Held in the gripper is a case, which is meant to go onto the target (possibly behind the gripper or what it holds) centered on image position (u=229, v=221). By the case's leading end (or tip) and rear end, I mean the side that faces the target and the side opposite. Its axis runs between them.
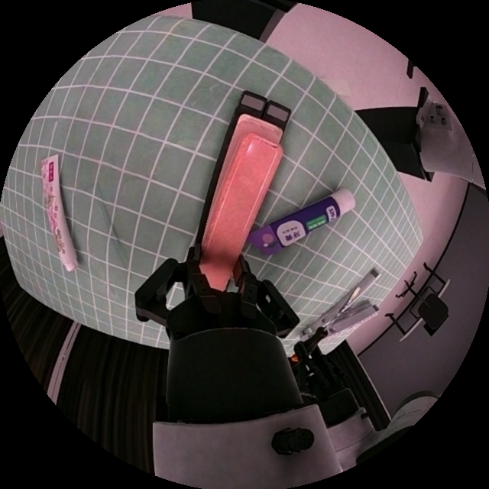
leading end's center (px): (230, 220)
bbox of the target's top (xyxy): [196, 143, 270, 279]
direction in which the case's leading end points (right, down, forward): [-0.18, -0.46, 0.87]
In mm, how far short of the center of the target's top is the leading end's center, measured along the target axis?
Unclear at this size: about 0 to 16 mm. A closer look would help.
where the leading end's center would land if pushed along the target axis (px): (229, 219)
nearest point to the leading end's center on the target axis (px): (230, 223)
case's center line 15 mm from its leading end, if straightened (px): (231, 226)
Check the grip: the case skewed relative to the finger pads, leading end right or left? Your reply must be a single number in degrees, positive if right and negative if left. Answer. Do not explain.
0
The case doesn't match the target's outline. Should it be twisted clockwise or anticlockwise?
anticlockwise
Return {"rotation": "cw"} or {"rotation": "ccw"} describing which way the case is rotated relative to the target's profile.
{"rotation": "cw"}
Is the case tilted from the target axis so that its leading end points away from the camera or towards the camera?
away
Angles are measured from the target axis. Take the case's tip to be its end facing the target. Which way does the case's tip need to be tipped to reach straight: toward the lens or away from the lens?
Toward the lens, by 2°.
